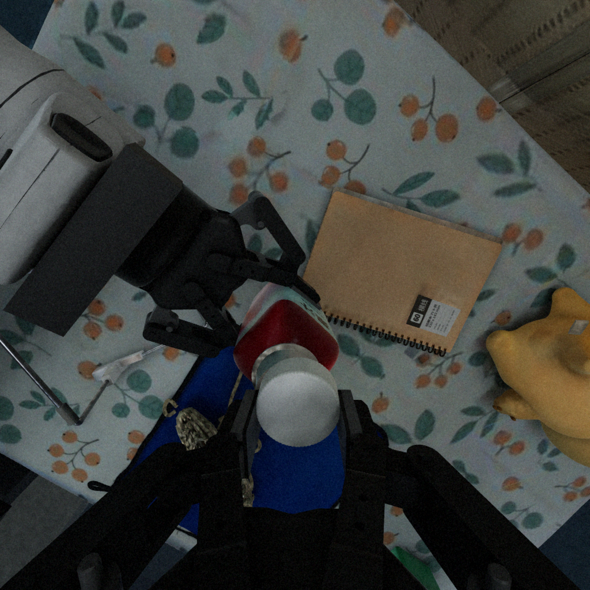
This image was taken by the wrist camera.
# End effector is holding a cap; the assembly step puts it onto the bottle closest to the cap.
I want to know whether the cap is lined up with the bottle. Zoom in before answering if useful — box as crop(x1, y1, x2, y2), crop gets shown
crop(230, 290, 380, 440)
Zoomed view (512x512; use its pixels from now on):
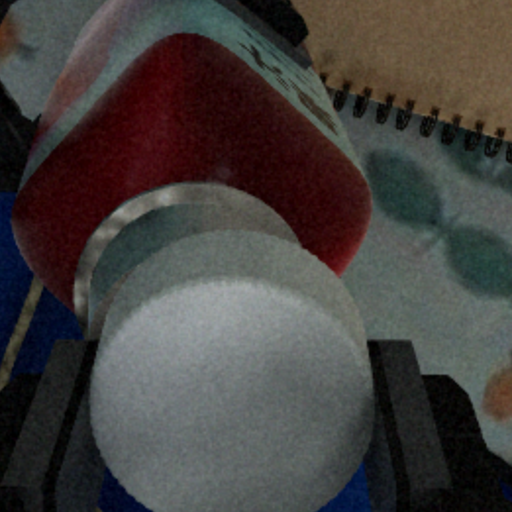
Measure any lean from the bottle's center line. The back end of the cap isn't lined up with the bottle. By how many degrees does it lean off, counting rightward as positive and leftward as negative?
-3°
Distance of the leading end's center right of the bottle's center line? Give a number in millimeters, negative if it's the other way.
6
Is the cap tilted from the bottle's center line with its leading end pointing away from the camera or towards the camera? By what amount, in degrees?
2° away
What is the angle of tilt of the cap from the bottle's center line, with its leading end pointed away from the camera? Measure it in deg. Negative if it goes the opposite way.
2
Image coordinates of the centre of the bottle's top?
(194, 347)
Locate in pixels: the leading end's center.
(233, 352)
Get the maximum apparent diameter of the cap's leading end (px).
265
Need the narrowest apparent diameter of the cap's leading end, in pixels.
240
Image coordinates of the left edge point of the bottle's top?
(86, 352)
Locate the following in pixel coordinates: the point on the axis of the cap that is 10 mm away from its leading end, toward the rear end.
(232, 387)
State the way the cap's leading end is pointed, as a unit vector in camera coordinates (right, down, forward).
[0.03, -0.21, 0.98]
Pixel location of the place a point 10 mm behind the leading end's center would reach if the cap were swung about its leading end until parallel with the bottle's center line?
(236, 389)
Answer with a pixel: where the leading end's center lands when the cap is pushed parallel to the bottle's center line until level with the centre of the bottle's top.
(233, 345)
